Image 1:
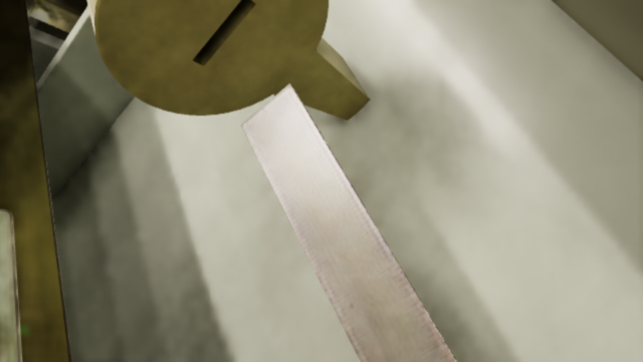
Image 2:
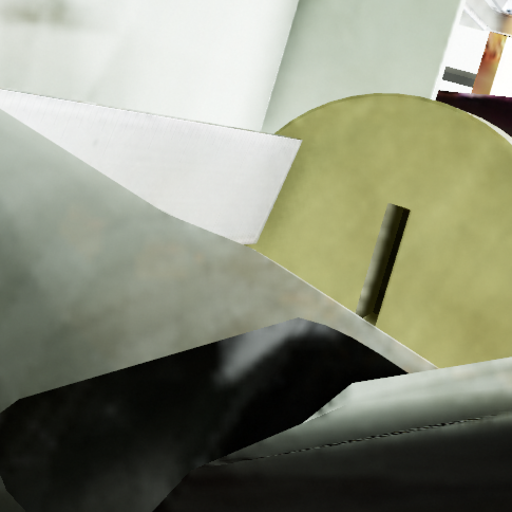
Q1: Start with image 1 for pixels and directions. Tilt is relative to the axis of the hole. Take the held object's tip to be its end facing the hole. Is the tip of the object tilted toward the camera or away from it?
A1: toward
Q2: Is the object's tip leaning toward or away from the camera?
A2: It's leaning toward the camera.
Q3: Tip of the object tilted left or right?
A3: Left
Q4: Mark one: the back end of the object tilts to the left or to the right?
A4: right
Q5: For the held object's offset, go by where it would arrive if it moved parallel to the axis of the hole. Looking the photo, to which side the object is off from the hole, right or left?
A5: Right
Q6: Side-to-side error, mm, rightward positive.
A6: 2.6 mm
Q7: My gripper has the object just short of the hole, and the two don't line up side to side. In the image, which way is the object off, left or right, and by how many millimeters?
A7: Right, 2.6 mm
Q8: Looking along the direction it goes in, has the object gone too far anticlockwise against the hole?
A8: No
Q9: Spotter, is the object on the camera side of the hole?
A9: No
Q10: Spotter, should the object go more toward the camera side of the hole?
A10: Yes
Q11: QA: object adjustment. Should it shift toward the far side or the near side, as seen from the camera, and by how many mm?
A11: Near side, 26.3 mm
